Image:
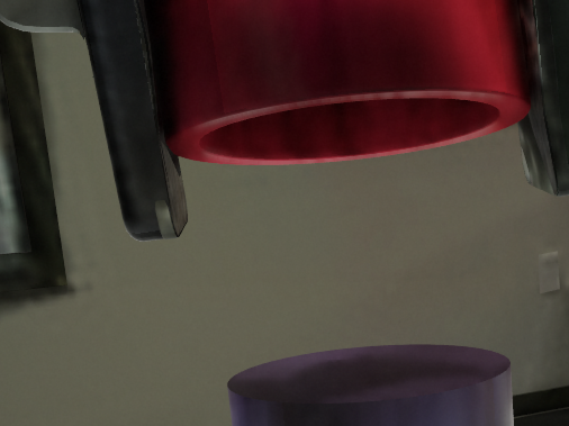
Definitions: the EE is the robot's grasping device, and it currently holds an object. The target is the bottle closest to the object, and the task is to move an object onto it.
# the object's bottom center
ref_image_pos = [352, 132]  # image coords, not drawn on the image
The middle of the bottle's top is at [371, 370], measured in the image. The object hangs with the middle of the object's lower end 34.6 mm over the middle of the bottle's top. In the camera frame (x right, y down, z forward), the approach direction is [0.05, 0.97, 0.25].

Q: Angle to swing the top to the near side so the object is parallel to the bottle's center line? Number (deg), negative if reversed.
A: +10
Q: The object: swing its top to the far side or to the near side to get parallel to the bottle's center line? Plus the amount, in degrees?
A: 10° to the near side
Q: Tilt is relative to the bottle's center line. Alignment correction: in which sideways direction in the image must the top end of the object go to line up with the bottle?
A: Right
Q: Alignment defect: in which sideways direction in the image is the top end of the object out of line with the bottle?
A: Left
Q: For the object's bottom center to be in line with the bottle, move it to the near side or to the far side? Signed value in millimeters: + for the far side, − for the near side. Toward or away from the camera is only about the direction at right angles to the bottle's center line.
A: 0
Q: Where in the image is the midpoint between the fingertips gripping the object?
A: [365, 222]
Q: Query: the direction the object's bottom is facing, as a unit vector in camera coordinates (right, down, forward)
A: [0.13, 0.99, 0.08]
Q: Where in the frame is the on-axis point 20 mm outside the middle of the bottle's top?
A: [359, 235]
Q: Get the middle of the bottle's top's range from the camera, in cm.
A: 18.7 cm
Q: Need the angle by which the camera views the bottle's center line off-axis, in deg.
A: 79
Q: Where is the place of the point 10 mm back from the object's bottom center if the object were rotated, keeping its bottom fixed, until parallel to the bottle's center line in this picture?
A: [346, 58]
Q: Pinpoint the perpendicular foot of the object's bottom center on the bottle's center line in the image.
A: [351, 132]
